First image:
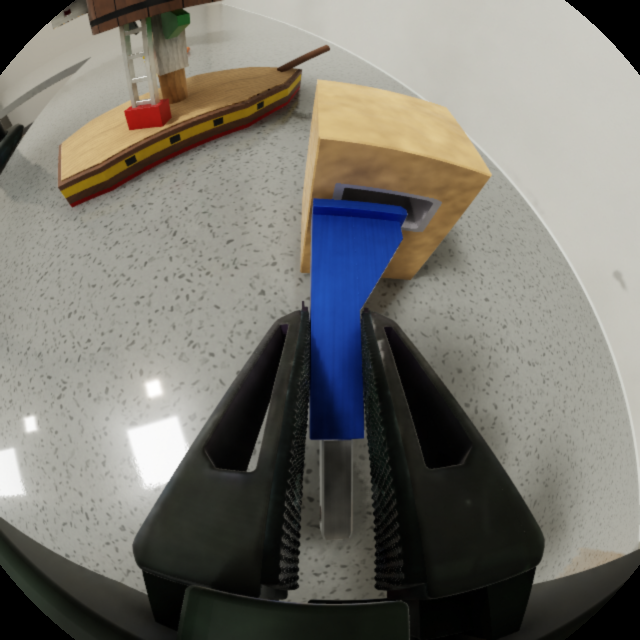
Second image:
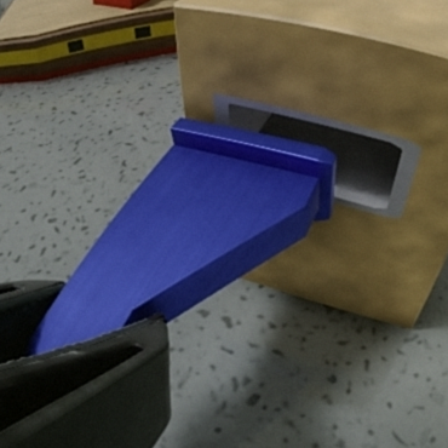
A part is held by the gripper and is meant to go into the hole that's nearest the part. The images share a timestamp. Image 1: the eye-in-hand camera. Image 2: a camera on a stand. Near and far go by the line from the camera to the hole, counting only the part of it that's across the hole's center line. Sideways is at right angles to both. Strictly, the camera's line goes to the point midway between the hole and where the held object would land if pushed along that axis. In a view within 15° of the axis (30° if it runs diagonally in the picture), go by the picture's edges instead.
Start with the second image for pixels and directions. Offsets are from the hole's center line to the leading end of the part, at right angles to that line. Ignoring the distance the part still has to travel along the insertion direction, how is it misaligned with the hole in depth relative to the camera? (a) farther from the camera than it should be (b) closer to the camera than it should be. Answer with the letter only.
a
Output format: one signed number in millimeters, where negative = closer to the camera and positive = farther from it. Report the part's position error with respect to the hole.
6
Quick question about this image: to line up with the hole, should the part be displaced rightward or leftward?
It should be displaced rightward.
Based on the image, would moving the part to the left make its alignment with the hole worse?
Yes
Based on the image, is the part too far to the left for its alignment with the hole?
Yes
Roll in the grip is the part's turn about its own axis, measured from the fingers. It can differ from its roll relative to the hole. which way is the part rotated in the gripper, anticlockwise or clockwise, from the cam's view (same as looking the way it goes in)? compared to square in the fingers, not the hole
clockwise
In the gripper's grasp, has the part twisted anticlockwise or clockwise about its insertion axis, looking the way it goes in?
Clockwise
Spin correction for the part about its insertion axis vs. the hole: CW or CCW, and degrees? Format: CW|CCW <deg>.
CW 3
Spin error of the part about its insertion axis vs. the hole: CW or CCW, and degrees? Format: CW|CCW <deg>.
CCW 3
